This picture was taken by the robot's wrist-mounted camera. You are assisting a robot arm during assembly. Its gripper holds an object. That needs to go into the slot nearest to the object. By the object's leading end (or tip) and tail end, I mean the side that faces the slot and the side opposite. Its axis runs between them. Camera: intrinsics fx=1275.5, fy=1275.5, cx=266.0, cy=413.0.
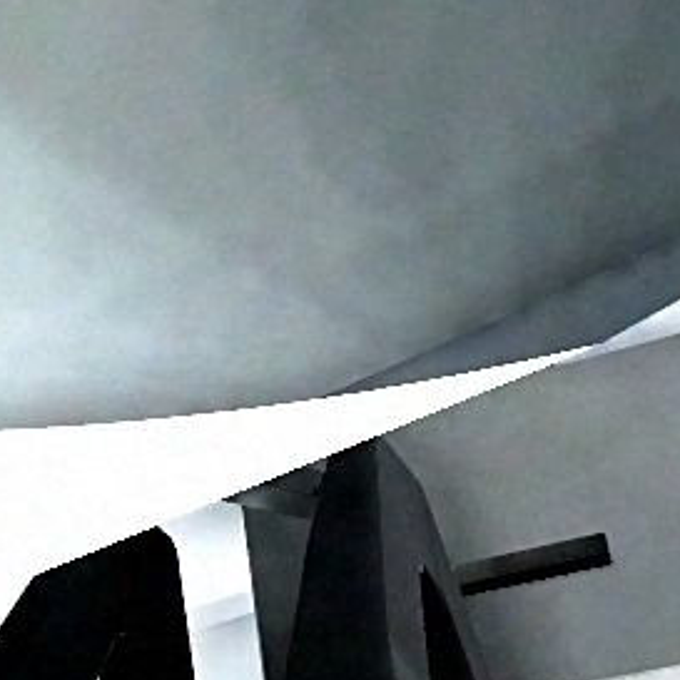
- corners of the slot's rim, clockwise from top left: (346, 589), (604, 531), (612, 564), (350, 620)

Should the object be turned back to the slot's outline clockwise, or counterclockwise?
counterclockwise

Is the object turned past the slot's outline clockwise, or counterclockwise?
clockwise
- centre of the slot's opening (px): (474, 577)

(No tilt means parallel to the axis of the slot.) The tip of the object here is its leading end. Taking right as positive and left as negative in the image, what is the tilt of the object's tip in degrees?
3°

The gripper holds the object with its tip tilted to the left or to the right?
The tip is tilted to the right.
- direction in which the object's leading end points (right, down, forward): [0.45, 0.32, 0.84]

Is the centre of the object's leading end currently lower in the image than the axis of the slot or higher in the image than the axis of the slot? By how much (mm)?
higher, 8.1 mm
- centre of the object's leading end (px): (263, 498)
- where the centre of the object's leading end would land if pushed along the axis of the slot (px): (302, 522)
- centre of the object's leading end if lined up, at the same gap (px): (445, 556)
